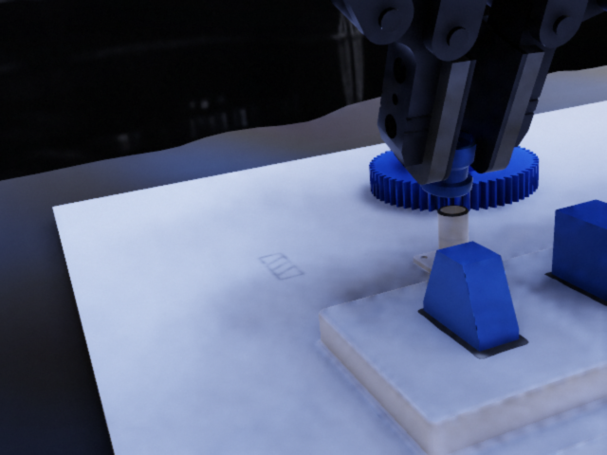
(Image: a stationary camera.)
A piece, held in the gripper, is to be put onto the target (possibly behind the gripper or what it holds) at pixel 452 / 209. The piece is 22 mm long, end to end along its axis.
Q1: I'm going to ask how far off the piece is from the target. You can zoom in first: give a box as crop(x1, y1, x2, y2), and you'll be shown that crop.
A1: crop(400, 120, 500, 220)
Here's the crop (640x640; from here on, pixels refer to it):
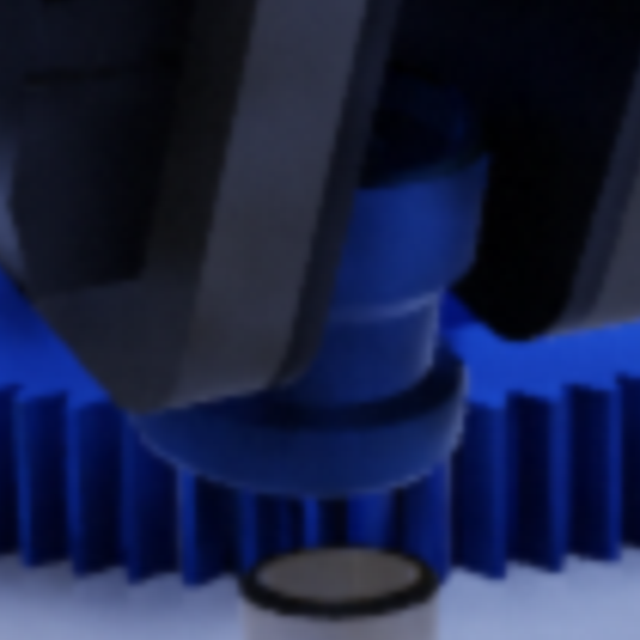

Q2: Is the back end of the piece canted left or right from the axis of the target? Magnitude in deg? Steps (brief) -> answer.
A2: Bottom at [289, 423]
10 mm back along its center line: [315, 220]
If it were straight, that would be at [284, 204]
The difference has a component of 30.7 px right
At about 23.53 px/mm, that's 30.7 / 23.53 = 1.3 mm
Its back end leans asin(1.3 / 10) = 7° that way, so its bottom points left
Final answer: right, 7 degrees

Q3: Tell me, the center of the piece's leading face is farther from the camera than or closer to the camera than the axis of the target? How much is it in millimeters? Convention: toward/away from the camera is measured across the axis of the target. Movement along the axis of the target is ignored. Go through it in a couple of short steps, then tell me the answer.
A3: Bottom at [289, 423], target at [339, 573]
Gap along the axis ≈ 4.1 mm
Pushed straight on, it lands at [291, 511]
Its miss has a component of 63.4 px farther from the camera
Scale that way ≈ 7.43 px/mm
Offset = 63.4 / 7.43 = 8.5 mm
Final answer: farther, 8.5 mm

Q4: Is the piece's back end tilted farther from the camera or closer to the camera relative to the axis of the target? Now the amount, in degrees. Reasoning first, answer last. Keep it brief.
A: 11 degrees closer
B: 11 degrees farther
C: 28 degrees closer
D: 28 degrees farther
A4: If it were straight, the piece would be seen about 73° from end-on
It's seen about 62° from end-on
Its back end leans 73 - 62 = 11° closer to the camera, so its bottom points farther from the camera
Final answer: A
